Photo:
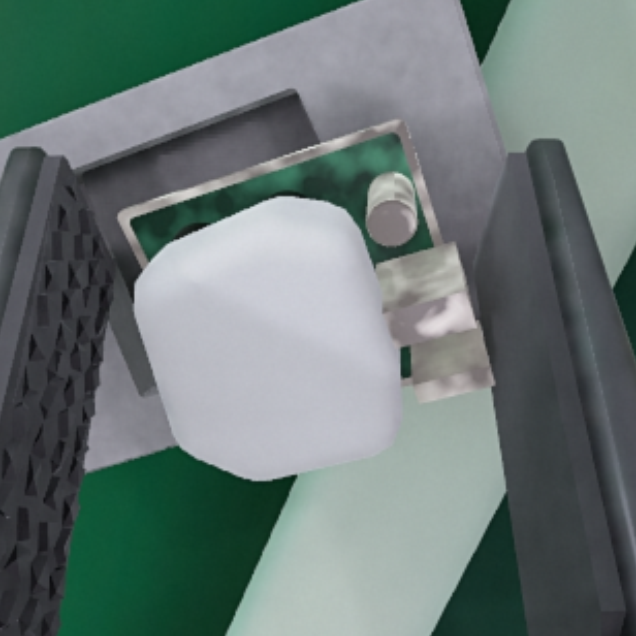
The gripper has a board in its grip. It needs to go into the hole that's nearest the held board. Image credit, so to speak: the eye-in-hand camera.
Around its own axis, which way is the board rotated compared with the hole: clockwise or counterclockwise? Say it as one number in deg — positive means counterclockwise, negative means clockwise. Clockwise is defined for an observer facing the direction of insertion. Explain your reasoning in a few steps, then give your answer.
Across its leading end, its midline runs from [175, 324] to [455, 243]
Matched to the hole, that would run from [176, 326] to [454, 241]
So it's rolled about 1° clockwise
Answer: -1

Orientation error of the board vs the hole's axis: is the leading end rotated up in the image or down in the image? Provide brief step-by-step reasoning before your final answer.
Leading end at [309, 285]
20 mm back along its center line: [293, 360]
If it were straight, that would be at [292, 324]
The difference has a component of 37.1 px down in the image
At about 8.28 px/mm, that's 37.1 / 8.28 = 4.5 mm
Its rear end leans asin(4.5 / 20) = 13° that way, so its leading end points up in the image
Answer: Up

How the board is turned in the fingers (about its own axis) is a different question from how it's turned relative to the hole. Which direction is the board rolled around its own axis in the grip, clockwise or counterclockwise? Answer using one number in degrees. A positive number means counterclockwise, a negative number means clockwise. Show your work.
Across its leading end, its midline runs from [175, 324] to [455, 243]
Square in the fingers, that would run from [163, 282] to [460, 289]
So it's rolled about 19° counterclockwise
Answer: +19

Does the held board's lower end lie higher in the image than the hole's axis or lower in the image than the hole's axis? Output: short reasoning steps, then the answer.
Leading end at [309, 285], hole at [218, 249]
Gap along the axis ≈ 13.4 mm
Pushed straight in, it lands at [317, 267]
Its miss has a component of 16.3 px down in the image
Scale that way ≈ 6.11 px/mm
Offset = 16.3 / 6.11 = 2.7 mm
Answer: Lower
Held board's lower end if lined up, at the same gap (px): [197, 265]
